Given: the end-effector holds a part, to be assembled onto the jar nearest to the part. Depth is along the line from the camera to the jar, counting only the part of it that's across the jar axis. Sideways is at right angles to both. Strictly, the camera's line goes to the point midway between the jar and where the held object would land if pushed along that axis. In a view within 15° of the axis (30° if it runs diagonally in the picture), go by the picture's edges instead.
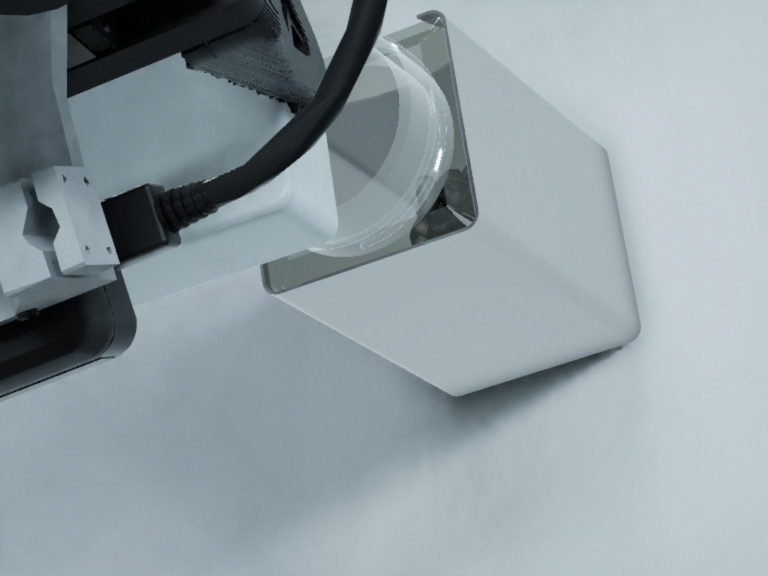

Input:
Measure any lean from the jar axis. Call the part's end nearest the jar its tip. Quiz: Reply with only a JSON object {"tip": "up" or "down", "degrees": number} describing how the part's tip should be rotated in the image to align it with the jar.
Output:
{"tip": "up", "degrees": 2}
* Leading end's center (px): (214, 162)
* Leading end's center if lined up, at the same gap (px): (301, 116)
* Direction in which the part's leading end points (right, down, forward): [0.44, 0.31, 0.85]

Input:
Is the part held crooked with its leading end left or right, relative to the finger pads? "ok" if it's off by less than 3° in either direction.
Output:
ok
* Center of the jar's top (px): (312, 123)

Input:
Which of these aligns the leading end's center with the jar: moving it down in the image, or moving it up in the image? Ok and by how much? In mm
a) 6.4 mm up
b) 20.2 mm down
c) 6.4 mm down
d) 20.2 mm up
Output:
d

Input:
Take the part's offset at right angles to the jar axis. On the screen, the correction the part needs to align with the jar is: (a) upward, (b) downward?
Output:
(a) upward
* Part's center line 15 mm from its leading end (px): (182, 139)
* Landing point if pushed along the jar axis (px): (225, 169)

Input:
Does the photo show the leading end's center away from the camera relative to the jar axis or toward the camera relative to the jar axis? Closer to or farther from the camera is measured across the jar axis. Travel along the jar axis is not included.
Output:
Away
